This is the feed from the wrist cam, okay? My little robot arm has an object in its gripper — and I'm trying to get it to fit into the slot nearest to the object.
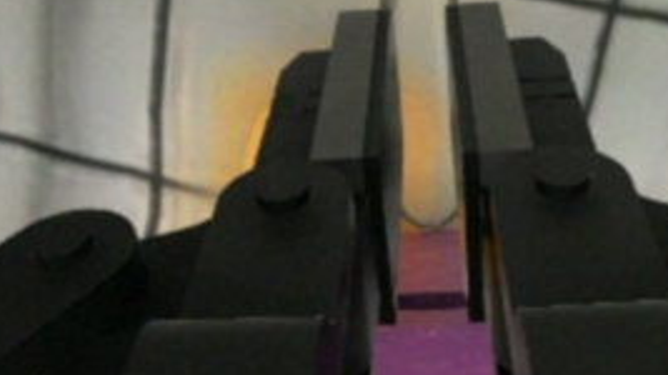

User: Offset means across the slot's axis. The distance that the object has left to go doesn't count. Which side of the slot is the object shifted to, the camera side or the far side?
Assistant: The camera side, 5.2 mm.
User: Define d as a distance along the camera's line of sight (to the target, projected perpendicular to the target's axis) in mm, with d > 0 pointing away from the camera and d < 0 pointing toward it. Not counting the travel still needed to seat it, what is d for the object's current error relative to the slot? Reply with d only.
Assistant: -5.2
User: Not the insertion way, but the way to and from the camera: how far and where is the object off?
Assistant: 5.2 mm too close to the camera
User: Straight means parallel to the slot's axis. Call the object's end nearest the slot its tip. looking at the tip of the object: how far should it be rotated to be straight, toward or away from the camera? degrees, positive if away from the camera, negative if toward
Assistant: -5°
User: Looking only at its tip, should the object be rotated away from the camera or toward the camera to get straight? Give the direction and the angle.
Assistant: Toward the camera, 5°
